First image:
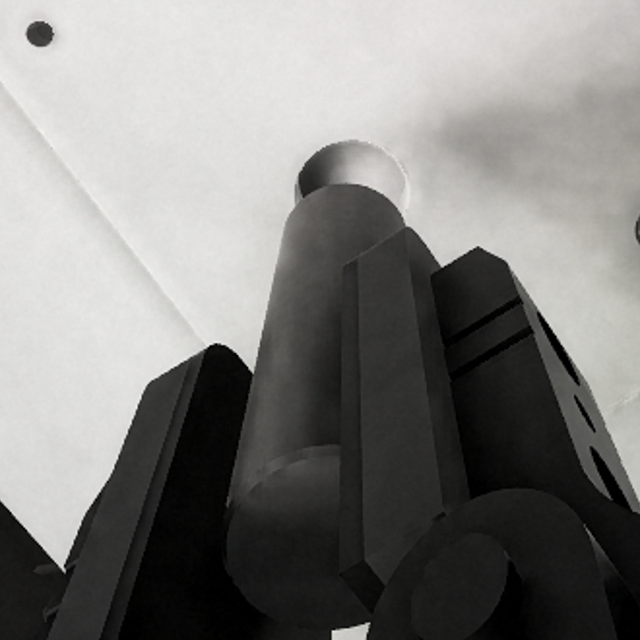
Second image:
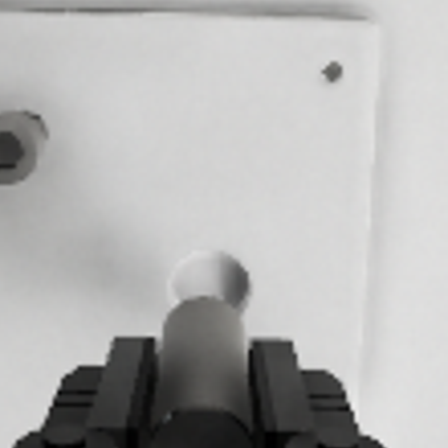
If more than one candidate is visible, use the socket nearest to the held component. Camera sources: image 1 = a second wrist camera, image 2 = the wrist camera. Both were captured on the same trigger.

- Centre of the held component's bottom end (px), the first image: [345, 240]
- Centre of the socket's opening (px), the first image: [352, 194]
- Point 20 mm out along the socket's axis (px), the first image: [351, 255]
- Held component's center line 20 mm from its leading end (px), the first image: [341, 326]
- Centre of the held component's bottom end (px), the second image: [203, 335]
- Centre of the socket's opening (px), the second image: [209, 289]
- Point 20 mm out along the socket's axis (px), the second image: [207, 323]
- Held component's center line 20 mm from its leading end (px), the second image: [202, 377]
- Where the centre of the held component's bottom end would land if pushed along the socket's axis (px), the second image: [206, 300]
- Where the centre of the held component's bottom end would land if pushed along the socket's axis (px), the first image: [347, 180]

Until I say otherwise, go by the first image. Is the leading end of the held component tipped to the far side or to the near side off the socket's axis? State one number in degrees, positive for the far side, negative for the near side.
-0.8

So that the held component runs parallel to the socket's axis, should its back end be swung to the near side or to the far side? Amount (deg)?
Near side, 0.8 degrees

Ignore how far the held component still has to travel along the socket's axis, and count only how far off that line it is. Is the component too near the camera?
Yes

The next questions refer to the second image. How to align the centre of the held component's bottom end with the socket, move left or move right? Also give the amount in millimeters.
Right, 1 mm
